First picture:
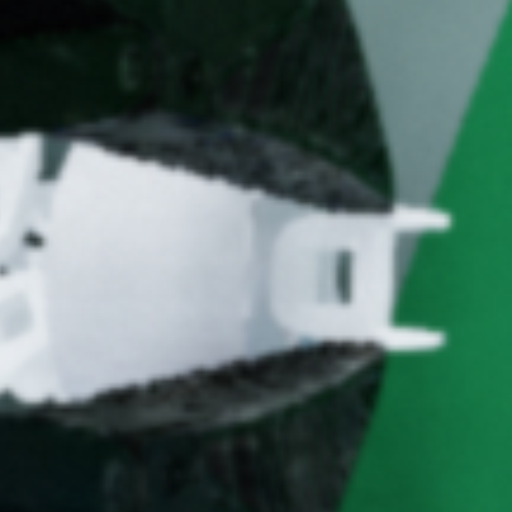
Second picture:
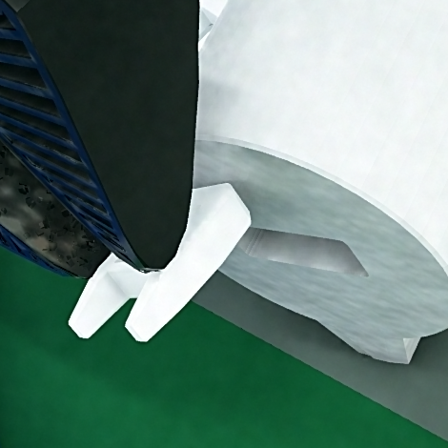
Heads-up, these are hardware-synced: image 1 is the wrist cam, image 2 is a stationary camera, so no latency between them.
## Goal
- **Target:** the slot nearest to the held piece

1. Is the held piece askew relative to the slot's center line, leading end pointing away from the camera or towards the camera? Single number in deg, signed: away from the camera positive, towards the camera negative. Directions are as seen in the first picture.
16

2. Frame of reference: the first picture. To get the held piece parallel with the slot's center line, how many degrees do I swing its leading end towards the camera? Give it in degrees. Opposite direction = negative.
16

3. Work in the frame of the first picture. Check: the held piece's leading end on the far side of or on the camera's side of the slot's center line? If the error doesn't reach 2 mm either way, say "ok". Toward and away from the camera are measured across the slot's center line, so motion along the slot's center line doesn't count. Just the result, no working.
Camera's side

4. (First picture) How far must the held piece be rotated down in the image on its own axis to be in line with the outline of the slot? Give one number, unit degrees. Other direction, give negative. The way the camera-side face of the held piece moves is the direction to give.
-18

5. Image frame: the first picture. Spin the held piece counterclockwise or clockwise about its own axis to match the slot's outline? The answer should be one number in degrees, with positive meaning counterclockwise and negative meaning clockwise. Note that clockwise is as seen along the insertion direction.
-18

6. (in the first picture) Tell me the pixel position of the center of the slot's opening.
(298, 273)

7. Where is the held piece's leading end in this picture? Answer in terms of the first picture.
(280, 276)

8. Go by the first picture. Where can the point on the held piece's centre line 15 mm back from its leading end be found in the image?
(356, 277)

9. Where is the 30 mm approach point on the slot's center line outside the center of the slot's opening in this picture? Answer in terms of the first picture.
(460, 279)

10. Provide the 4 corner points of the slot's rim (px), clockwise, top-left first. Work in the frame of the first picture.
(301, 193), (315, 217), (295, 354), (280, 335)

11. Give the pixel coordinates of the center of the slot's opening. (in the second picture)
(293, 249)

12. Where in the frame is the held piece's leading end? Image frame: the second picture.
(220, 201)

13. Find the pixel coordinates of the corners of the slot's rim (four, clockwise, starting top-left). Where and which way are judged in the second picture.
(218, 222), (344, 241), (371, 278), (248, 256)

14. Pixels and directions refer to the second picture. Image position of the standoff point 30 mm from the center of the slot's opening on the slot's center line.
(215, 402)

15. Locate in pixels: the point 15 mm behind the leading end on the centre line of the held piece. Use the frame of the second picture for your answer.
(161, 261)

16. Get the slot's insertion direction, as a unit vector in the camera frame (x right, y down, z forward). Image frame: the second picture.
[0.44, -0.87, 0.22]

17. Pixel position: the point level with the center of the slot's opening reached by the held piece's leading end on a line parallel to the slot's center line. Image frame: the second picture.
(224, 194)

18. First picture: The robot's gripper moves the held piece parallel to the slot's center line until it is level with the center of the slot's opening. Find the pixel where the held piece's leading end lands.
(272, 275)

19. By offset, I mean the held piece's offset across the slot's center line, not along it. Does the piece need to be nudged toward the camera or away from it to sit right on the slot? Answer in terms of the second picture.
Away from it

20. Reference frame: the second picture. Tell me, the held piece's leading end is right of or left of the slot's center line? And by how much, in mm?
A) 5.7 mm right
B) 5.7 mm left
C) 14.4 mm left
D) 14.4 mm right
C

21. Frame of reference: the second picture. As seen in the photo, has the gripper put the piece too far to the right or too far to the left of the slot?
It has put it too far to the left.

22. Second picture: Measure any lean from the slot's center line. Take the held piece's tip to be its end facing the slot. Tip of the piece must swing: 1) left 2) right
1

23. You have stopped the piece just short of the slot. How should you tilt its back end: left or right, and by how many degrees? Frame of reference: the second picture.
Right, 14°
